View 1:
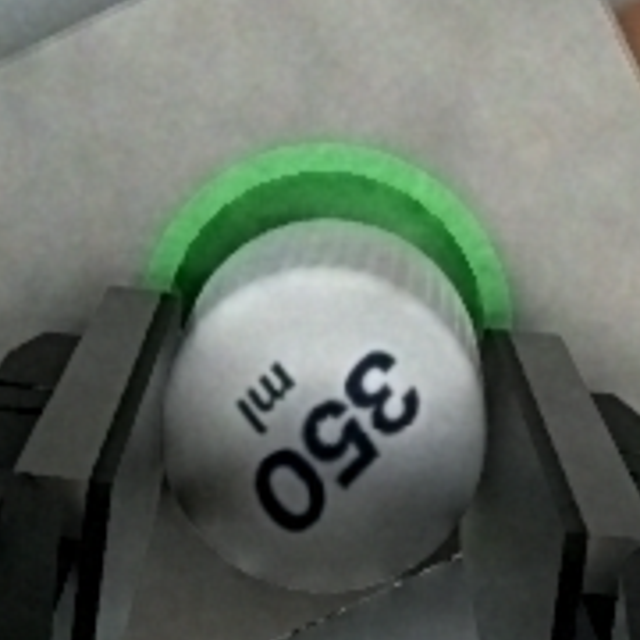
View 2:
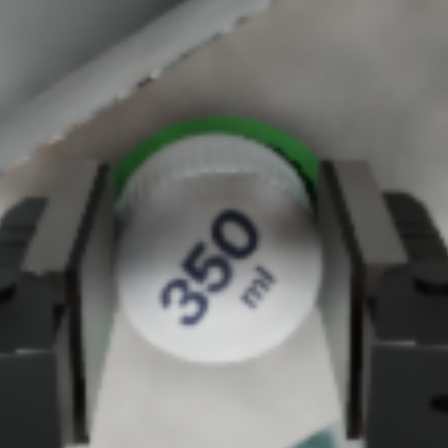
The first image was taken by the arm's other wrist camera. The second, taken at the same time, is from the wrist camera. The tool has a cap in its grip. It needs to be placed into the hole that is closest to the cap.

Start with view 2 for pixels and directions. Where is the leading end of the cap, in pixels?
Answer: (214, 227)
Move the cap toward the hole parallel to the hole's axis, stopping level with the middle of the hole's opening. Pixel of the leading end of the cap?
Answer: (213, 220)
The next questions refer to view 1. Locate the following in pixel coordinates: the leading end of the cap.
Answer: (329, 365)
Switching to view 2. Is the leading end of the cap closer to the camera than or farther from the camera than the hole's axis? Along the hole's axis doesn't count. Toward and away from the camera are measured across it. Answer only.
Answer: closer
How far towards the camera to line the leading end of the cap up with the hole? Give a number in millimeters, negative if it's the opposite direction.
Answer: -2
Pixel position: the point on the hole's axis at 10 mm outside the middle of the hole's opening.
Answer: (222, 266)
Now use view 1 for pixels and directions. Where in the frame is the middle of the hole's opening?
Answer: (324, 331)
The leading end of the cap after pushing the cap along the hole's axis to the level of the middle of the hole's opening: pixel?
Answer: (330, 356)
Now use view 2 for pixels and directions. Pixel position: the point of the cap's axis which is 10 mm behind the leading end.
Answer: (217, 256)
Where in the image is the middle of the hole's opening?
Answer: (219, 235)
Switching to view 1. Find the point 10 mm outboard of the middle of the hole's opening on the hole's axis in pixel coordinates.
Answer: (320, 370)
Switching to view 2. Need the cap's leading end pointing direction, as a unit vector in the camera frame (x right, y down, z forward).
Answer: [-0.09, -0.27, 0.96]
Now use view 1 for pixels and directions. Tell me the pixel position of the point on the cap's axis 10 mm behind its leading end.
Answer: (324, 411)
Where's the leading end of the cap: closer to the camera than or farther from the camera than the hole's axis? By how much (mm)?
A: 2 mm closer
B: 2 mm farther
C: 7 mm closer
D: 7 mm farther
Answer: B
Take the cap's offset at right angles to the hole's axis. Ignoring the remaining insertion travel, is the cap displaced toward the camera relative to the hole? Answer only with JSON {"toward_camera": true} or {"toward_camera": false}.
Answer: {"toward_camera": false}
